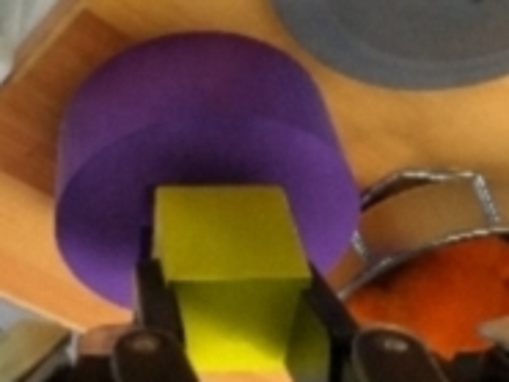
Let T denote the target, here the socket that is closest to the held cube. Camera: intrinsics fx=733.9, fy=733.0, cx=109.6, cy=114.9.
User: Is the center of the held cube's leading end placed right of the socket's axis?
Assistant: Yes
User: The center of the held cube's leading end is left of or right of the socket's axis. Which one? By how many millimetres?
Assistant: Right, 1.7 mm
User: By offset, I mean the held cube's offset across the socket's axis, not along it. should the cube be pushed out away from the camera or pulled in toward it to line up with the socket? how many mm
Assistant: pushed out away from the camera, 6.3 mm
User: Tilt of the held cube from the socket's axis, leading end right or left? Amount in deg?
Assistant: Left, 1 degree
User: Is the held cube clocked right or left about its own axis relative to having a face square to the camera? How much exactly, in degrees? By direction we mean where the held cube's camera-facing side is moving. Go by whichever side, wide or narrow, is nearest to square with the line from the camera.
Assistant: Right, 13 degrees
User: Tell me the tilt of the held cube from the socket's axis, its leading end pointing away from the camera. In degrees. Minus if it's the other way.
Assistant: 4
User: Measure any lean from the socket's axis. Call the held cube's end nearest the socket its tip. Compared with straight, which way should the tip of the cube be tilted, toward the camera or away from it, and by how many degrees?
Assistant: Toward the camera, 4°
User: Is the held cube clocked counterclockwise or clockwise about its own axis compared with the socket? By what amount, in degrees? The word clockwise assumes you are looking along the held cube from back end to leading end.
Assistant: Counterclockwise, 1 degree
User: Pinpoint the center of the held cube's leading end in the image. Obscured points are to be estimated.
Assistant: [213, 232]
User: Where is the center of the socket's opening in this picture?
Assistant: [206, 232]
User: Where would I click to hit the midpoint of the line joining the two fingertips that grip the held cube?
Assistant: [221, 294]
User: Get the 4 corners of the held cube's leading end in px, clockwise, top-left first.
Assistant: [156, 186], [281, 185], [264, 274], [150, 275]
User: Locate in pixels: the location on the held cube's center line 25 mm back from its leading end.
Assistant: [229, 315]
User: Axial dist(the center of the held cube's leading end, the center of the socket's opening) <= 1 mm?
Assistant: No
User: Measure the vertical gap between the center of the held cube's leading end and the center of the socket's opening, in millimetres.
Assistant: 6.0 mm
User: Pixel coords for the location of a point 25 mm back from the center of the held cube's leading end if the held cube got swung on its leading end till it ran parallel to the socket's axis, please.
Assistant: [227, 321]
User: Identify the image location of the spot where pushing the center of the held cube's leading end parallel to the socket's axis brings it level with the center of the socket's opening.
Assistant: [210, 214]
